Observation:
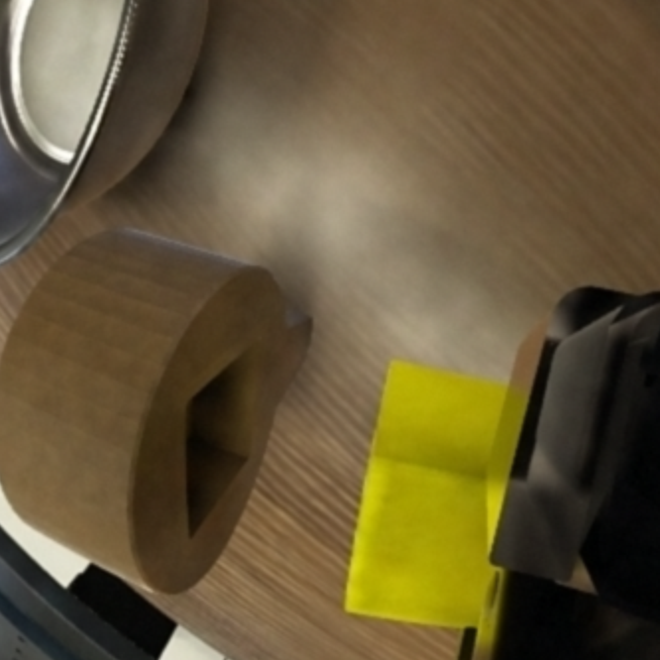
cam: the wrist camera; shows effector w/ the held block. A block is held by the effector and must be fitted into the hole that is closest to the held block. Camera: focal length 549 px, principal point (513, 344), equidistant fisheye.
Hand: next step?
Swing the block's back end 5° down in the image and 5° toward the camera, pivoting on its leading end. Shift the block 18.4 mm away from the camera. Then guide it straight in.
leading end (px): (364, 481)
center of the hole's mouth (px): (223, 435)
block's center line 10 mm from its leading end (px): (428, 494)
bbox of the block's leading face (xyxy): [341, 356, 391, 613]
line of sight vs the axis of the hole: 70°
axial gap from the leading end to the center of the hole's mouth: 30.8 mm
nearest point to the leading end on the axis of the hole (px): (373, 484)
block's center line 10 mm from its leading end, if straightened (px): (427, 499)
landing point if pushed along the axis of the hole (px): (187, 421)
